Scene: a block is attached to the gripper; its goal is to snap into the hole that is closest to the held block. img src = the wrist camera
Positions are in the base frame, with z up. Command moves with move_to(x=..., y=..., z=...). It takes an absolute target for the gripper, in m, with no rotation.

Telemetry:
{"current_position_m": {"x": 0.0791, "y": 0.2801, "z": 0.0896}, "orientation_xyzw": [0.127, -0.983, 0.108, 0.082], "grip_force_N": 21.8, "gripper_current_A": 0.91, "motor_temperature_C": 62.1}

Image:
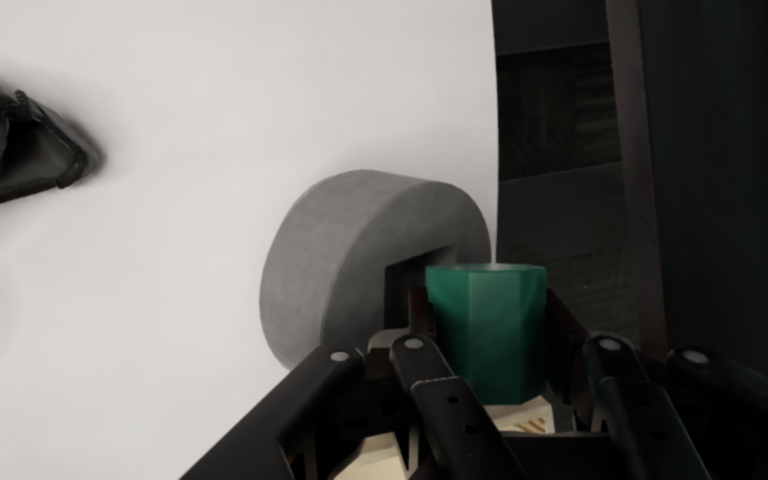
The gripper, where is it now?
{"x": 0.0791, "y": 0.2801, "z": 0.0896}

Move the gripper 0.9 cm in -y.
move_to(x=0.0791, y=0.2711, z=0.0896)
